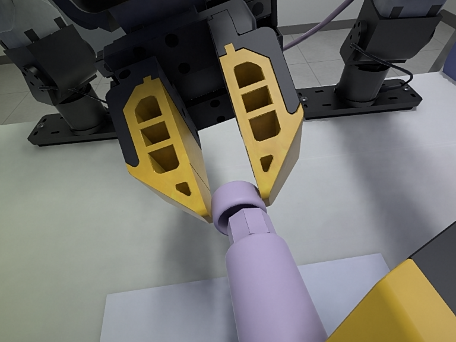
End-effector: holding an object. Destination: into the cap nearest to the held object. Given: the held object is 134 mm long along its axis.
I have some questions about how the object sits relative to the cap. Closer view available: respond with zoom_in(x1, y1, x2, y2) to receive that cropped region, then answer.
zoom_in(130, 132, 340, 342)
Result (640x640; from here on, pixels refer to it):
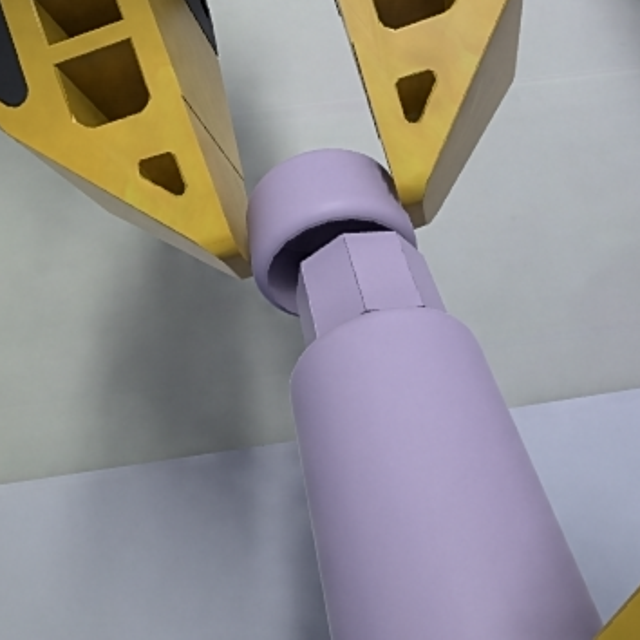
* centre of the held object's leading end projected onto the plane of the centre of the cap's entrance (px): (356, 268)
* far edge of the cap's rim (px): (350, 314)
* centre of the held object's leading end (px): (359, 277)
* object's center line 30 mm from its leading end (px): (436, 527)
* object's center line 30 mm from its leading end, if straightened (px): (431, 528)
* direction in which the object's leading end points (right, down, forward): [-0.17, -0.58, 0.79]
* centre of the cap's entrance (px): (338, 271)
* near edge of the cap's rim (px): (324, 222)

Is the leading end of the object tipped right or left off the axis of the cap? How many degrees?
left, 1°

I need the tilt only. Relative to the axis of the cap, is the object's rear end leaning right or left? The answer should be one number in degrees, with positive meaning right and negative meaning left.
1
